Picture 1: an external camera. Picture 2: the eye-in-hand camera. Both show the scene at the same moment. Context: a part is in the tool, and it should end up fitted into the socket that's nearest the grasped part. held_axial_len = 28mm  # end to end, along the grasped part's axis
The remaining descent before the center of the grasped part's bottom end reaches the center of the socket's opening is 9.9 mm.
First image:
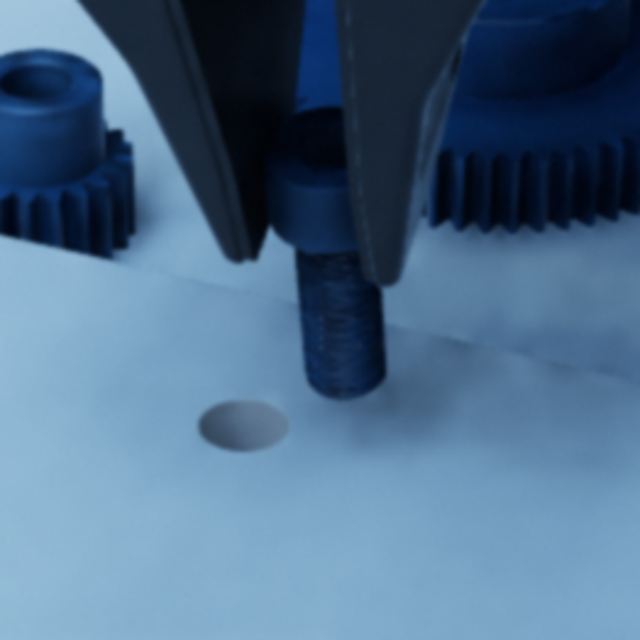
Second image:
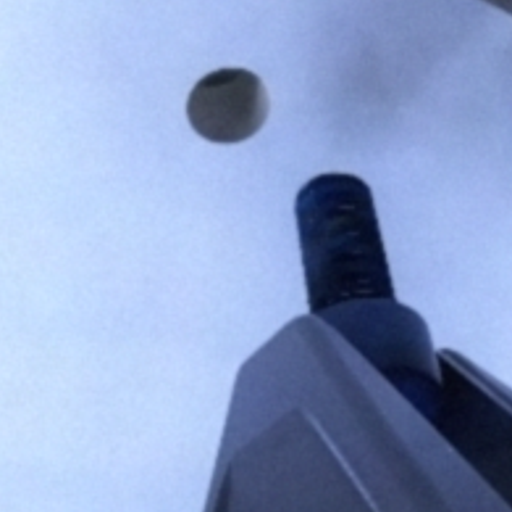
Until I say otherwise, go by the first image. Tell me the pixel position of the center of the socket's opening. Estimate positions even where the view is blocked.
(244,424)
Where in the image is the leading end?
(345,371)
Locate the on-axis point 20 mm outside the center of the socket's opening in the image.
(242,255)
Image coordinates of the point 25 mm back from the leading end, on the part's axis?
(331,171)
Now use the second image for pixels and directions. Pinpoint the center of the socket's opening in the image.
(229,106)
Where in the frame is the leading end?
(332,199)
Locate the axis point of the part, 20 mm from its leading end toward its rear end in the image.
(359,343)
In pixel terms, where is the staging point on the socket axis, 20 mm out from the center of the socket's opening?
(259,210)
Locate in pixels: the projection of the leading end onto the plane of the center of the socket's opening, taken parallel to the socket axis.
(312,150)
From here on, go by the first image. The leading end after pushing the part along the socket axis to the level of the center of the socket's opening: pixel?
(344,454)
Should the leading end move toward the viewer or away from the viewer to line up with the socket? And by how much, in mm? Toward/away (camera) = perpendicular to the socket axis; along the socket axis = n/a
away, 5 mm
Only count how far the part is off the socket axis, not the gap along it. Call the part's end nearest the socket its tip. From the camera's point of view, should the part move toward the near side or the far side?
Toward the far side.
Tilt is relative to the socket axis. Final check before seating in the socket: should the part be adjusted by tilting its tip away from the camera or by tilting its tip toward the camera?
It should be adjusted by tilting its tip 8° toward the camera.
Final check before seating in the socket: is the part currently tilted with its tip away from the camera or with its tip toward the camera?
It is tilted with its tip 8° away from the camera.
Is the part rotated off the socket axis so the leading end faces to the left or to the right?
right
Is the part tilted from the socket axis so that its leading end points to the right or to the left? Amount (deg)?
right, 4°
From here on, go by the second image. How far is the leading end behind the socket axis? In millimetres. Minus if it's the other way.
9
